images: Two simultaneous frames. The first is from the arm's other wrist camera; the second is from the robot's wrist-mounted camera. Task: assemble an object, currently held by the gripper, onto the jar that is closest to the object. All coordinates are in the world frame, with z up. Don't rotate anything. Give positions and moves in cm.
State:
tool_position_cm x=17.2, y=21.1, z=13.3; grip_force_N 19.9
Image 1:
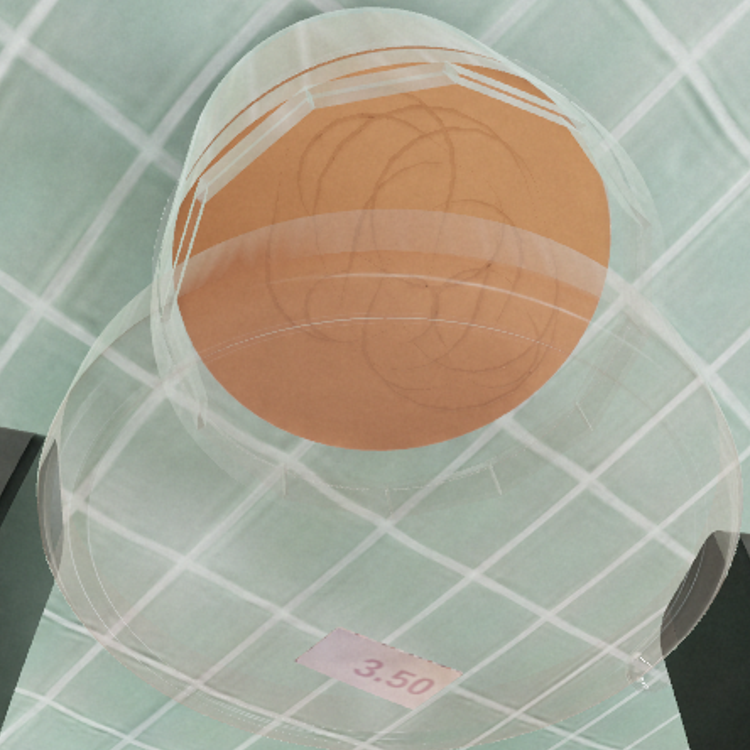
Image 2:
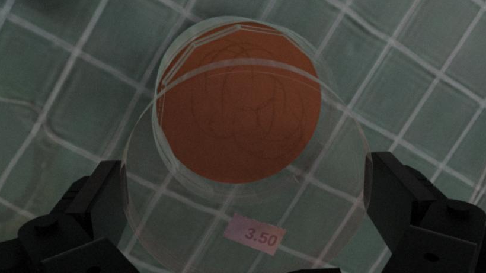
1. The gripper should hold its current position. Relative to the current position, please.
x=0.0, y=0.0, z=0.0
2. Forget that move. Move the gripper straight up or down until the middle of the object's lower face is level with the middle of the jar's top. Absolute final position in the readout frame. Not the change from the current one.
x=17.2, y=21.1, z=10.4
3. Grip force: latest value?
19.9 N
